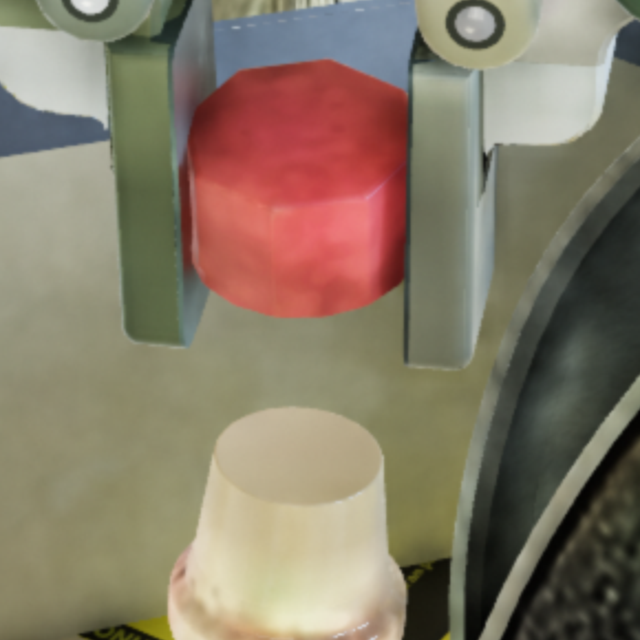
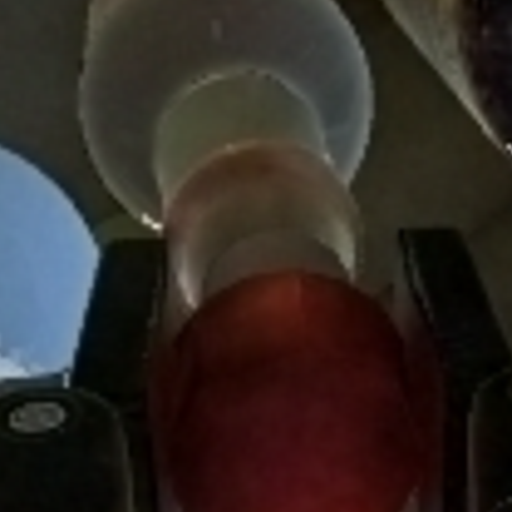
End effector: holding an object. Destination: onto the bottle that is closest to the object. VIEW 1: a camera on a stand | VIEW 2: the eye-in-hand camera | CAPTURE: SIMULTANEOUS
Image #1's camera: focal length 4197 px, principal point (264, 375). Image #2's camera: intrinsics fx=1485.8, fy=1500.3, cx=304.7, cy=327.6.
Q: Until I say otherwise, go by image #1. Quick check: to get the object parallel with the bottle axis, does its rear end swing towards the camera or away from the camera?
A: Away
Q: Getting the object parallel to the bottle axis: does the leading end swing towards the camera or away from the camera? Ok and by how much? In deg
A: 7° towards
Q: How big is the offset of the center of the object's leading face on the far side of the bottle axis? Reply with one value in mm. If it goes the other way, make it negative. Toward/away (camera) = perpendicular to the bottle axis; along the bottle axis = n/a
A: 2.5
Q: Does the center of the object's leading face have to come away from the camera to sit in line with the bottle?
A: No
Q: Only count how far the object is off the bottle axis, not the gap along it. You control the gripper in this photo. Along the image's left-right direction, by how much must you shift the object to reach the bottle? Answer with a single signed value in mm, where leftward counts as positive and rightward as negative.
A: -0.9 mm
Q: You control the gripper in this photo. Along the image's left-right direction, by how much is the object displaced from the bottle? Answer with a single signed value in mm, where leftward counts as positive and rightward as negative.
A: +0.9 mm
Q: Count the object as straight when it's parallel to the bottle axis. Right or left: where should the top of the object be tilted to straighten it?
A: right
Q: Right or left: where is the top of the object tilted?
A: left
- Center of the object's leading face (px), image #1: (304, 241)
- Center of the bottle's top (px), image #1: (298, 455)
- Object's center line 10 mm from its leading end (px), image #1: (302, 165)
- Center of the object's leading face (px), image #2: (287, 380)
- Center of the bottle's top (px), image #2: (277, 303)
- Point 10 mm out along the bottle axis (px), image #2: (285, 337)
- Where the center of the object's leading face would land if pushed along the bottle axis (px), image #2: (265, 285)
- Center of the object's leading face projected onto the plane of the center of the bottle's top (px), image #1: (291, 441)
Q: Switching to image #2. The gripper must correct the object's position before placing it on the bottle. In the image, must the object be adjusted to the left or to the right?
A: To the right
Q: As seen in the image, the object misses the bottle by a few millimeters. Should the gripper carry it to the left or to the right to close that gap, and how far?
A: To the right, 0.8 mm
